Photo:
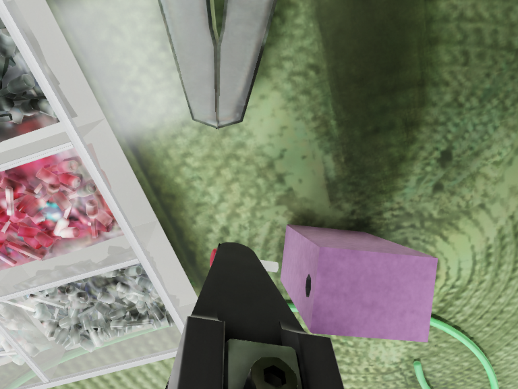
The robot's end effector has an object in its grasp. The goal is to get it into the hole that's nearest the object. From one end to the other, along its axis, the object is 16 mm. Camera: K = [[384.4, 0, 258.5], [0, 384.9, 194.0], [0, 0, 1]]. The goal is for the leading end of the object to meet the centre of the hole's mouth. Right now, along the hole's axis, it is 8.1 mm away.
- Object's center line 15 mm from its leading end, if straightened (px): [212, 261]
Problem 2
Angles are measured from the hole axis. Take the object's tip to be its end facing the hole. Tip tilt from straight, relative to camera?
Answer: 12° away from the camera.
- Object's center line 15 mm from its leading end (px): [213, 258]
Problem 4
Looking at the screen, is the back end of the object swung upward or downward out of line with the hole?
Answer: upward
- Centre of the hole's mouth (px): [308, 285]
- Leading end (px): [277, 267]
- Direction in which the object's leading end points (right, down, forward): [0.94, 0.19, 0.28]
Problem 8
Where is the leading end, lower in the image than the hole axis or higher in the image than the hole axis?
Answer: Higher
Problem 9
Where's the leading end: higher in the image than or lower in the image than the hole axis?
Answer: Higher
